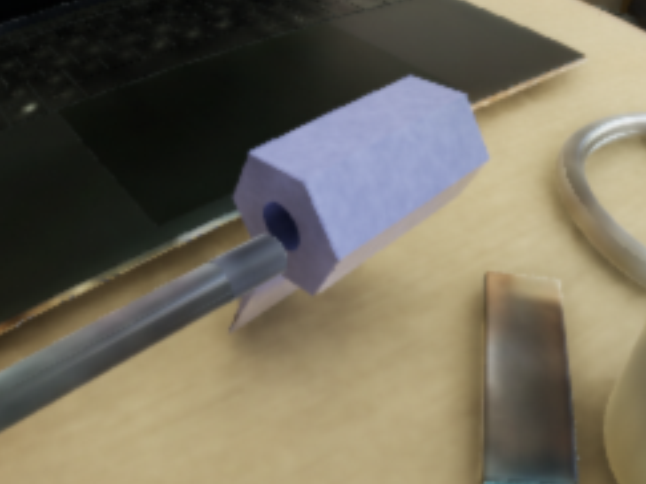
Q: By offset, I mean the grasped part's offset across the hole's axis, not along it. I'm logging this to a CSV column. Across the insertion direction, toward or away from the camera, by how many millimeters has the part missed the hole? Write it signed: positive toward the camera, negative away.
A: 4.8
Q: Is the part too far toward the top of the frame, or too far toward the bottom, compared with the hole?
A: Too far toward the bottom
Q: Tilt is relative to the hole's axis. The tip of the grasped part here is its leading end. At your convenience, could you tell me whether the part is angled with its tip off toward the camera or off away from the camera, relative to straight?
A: Away
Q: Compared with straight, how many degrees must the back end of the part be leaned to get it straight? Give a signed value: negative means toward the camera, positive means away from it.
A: +5°
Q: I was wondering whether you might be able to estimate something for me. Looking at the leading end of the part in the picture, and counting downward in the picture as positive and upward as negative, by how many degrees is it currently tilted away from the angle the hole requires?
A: +3°
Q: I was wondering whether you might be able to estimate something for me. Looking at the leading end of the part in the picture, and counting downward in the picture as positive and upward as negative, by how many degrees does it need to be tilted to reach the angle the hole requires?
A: -3°
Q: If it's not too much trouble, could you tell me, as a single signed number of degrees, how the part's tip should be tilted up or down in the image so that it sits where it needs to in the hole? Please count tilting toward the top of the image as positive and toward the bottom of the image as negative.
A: +3°
